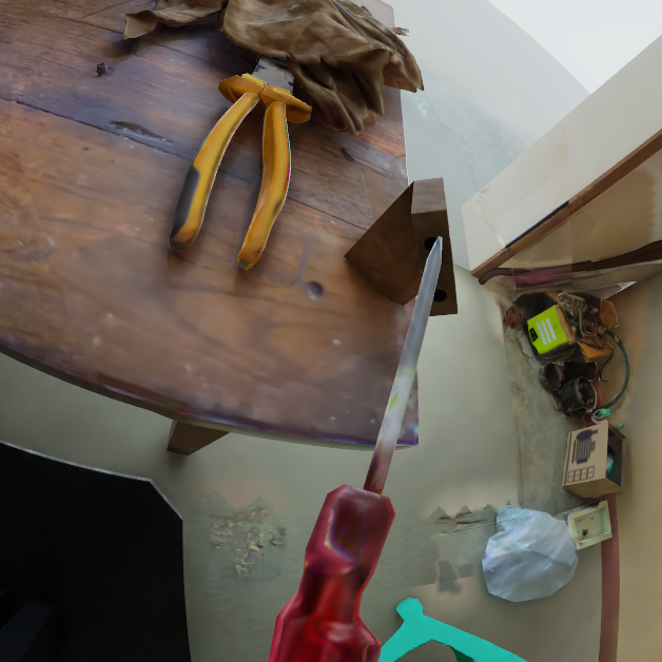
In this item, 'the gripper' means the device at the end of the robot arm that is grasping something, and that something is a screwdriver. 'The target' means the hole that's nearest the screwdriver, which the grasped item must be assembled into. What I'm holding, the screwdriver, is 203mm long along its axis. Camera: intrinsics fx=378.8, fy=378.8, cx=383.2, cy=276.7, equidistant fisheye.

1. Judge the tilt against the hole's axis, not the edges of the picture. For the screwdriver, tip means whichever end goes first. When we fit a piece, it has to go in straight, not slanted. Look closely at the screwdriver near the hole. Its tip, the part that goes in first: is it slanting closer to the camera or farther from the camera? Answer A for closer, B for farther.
A

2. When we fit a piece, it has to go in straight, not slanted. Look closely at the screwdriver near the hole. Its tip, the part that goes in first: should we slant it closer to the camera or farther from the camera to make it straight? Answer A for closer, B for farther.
B

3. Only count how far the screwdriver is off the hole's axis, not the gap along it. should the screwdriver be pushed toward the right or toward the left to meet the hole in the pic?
toward the left

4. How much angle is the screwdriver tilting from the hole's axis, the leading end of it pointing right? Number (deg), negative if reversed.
13

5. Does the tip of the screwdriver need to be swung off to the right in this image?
No.

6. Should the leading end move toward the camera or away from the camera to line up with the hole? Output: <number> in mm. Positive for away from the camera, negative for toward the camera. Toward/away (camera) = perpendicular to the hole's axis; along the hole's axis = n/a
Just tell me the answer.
4

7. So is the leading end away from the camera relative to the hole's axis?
no

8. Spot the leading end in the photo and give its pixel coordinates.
[439, 237]

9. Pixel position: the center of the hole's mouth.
[432, 244]

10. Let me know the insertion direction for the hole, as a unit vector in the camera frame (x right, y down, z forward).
[0.10, -0.56, 0.82]

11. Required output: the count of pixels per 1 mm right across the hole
2.5

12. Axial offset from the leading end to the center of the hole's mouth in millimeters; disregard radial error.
2 mm

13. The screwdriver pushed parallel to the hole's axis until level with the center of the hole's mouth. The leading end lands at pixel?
[439, 235]

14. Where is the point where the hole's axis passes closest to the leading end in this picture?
[432, 247]
